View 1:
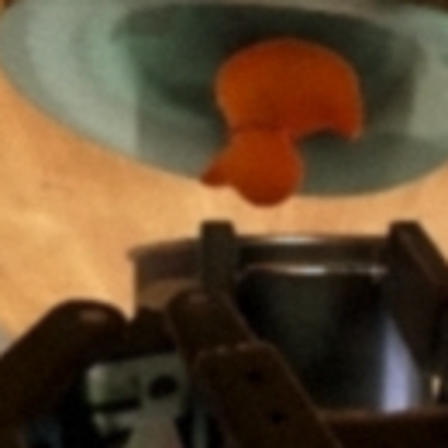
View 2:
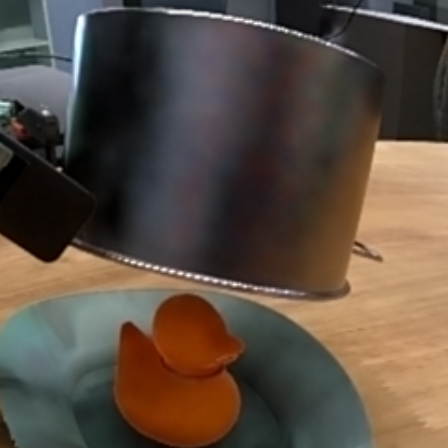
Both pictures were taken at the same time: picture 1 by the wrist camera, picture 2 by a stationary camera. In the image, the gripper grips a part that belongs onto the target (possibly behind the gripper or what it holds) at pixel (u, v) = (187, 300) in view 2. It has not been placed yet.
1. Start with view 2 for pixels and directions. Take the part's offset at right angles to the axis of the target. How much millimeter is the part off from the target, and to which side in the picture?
4 mm to the right
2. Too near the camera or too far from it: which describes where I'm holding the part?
Too far from it.
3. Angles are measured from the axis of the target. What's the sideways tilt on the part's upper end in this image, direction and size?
Right, 9°
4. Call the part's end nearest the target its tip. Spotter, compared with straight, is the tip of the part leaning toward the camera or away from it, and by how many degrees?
Toward the camera, 12°
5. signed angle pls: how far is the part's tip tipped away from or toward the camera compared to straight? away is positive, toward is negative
-12°
